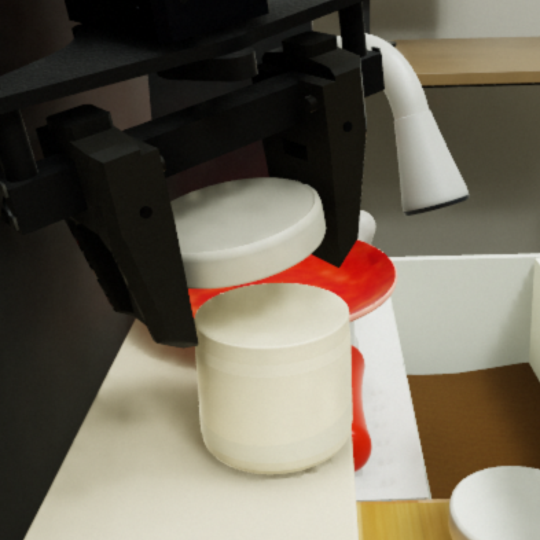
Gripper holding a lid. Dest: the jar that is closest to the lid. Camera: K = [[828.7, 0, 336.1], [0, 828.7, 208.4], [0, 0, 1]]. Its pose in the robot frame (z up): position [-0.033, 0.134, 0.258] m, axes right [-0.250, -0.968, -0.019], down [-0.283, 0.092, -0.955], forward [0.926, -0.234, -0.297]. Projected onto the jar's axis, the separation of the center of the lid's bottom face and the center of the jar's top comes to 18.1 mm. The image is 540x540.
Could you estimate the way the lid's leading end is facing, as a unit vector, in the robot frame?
[0.07, -0.16, -0.98]

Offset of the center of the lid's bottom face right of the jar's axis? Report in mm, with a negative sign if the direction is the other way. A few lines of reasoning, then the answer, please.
Leading end at (237,243), jar at (272,311)
Gap along the axis ≈ 18.1 mm
Pushed straight on, it lands at (241,310)
Its miss has a component of 30.9 px left
Scale that way ≈ 3.95 px/mm
Offset = 30.9 / 3.95 = 7.8 mm
Final answer: -7.8

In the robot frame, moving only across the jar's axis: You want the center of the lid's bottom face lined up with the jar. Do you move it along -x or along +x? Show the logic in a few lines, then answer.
Move right ≈ 7.8 mm, along [-0.14, -0.99, 0.00]
Move farther from the camera ≈ -2.1 mm, along [0.99, -0.14, 0.00]
x: 7.8 × -0.14 + -2.1 × 0.99 = -3.2 mm
Final answer: -x

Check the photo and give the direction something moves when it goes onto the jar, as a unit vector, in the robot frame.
[0.00, 0.00, -1.00]

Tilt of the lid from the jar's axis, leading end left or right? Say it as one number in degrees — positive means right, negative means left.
9

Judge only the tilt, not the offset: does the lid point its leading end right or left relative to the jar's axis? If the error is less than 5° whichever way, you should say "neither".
right

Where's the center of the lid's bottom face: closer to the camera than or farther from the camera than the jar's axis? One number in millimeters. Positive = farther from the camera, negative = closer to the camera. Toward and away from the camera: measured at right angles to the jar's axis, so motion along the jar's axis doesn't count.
2.1

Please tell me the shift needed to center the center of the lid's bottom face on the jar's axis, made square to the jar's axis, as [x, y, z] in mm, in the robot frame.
[-3.2, -7.5, 0.0]

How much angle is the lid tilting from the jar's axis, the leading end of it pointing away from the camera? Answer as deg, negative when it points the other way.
6
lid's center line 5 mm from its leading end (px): (233,225)
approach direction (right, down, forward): [0.02, 0.95, 0.30]
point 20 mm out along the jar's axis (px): (268,237)
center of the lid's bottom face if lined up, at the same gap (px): (268,244)
